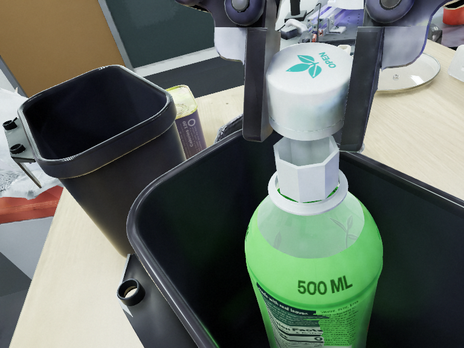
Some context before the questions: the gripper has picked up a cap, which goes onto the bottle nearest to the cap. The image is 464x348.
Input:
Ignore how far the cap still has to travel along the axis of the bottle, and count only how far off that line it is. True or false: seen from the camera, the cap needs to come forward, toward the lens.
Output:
True

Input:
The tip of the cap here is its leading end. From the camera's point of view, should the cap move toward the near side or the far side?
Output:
Toward the near side.

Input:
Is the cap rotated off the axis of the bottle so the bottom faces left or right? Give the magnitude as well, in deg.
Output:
3° left

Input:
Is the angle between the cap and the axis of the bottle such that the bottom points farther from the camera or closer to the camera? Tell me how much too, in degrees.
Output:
10° farther

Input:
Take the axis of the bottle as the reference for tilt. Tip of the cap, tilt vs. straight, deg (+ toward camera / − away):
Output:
-10°

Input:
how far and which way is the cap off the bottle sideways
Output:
1.4 mm right

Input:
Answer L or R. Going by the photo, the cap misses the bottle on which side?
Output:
R
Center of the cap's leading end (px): (307, 113)
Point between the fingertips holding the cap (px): (302, 140)
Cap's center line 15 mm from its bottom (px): (308, 79)
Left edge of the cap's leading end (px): (267, 115)
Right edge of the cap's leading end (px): (348, 111)
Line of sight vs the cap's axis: 49°
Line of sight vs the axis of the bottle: 53°
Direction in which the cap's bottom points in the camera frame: [0.16, 0.63, 0.76]
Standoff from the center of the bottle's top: 8.4 mm
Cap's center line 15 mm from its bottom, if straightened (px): (305, 76)
